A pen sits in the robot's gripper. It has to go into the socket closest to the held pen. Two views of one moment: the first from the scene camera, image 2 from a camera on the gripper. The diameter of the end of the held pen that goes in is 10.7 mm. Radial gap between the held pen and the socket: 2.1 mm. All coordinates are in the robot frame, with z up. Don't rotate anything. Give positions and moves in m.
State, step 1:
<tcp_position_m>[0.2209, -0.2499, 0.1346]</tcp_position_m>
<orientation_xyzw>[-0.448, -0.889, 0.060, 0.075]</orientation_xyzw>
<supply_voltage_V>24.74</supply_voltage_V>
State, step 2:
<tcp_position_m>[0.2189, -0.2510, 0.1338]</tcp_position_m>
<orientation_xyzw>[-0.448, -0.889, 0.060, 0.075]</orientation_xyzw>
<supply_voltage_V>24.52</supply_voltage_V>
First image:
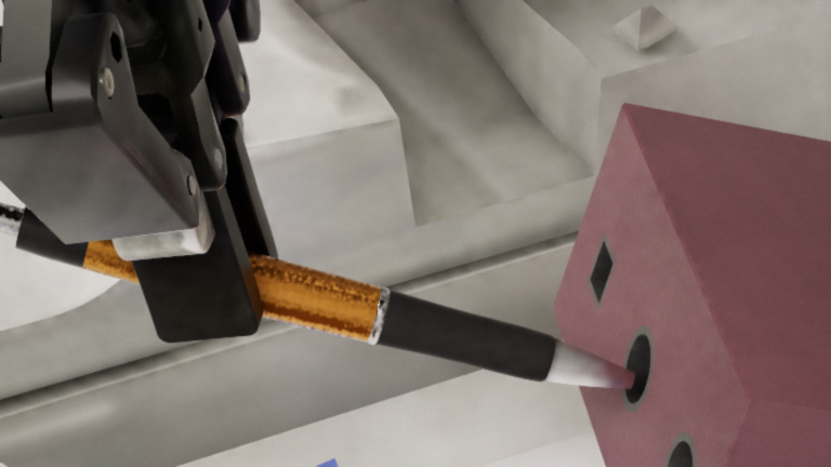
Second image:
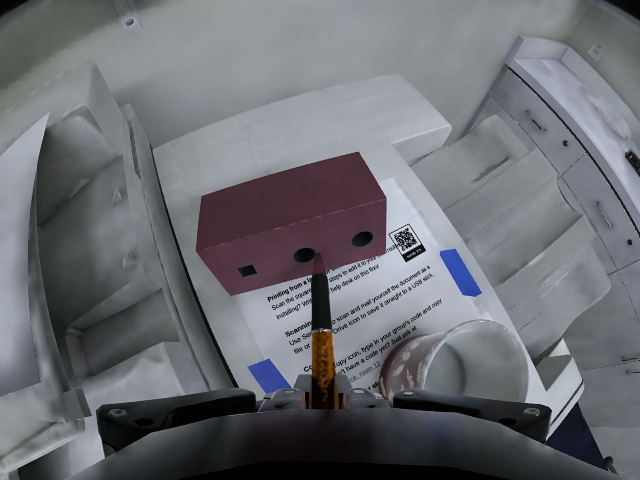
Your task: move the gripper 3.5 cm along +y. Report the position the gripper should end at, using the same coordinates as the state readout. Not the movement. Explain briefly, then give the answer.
Now at [0.2189, -0.2510, 0.1338]
Move by [0.0000, 0.0350, 0.0000]
x: 0.2189 + 0.0000 = 0.2189
y: -0.2510 + 0.0350 = -0.2160
z: 0.1338 + 0.0000 = 0.1338
Answer: [0.2189, -0.2160, 0.1338]
